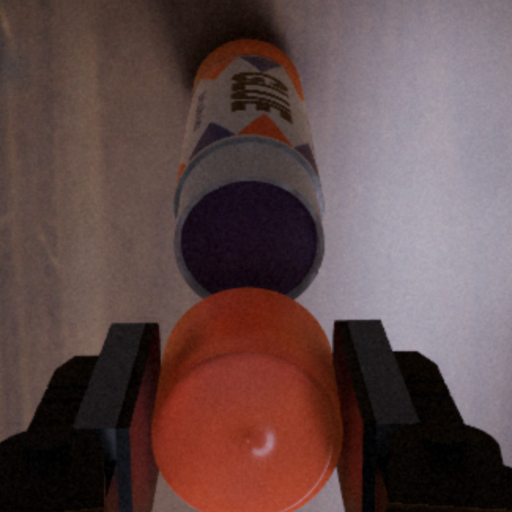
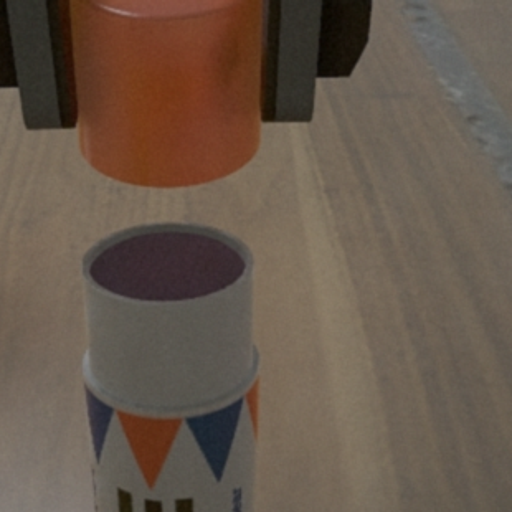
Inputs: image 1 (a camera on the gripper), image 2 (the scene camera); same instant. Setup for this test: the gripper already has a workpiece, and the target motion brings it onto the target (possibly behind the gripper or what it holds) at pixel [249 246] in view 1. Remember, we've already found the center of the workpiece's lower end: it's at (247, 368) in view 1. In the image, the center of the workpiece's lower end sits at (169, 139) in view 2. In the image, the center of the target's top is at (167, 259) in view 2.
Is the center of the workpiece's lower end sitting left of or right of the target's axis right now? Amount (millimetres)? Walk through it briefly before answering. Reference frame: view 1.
Leading end at (247, 368), target at (249, 246)
Gap along the axis ≈ 12.0 mm
Pushed straight on, it lands at (247, 332)
Its miss has a component of 2.5 px left
Scale that way ≈ 6.0 px/mm
Offset = 2.5 / 6.0 = 0.4 mm
Answer: left, 0.4 mm
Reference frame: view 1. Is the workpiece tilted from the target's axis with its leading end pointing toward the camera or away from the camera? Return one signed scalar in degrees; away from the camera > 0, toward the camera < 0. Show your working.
If it were straight, the workpiece would be seen about 30° from end-on
It's seen about 22° from end-on
Its back end leans 30 - 22 = 8° toward the camera, so its leading end points away from the camera
Answer: +8
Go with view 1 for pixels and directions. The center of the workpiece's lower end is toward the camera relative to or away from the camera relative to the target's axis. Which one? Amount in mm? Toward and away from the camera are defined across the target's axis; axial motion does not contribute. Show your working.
View 1: leading end at (247, 368), target at (249, 246)
View 2: leading end at (169, 139), target at (167, 259)
Let g be the gap along the axis, d the offset away from view 1's camera, and s the offset to the right in view 1
s ≈ -0.4 mm
In view 1 it looks 19.3 mm out along the axis: 0.41 g + 0.91 d = 19.3
In view 2 it looks 18.1 mm out along the axis: 0.88 g + 0.48 d + 0.02 s = 18.1
Solving: g = 11.9 mm, d = 15.8 mm
Answer: away, 15.8 mm
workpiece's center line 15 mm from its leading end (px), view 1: (247, 408)
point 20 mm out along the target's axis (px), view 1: (250, 302)
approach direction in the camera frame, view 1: [-0.02, -0.35, 0.93]
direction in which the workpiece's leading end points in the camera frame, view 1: [-0.02, -0.22, 0.98]
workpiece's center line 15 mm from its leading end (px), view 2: (167, 45)
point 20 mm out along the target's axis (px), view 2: (162, 128)
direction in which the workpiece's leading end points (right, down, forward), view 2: [0.05, 0.76, 0.65]
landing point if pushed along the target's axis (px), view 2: (171, 211)
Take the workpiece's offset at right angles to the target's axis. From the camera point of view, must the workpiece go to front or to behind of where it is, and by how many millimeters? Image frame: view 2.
To front, 15.8 mm
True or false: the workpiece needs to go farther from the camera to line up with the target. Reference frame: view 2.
False
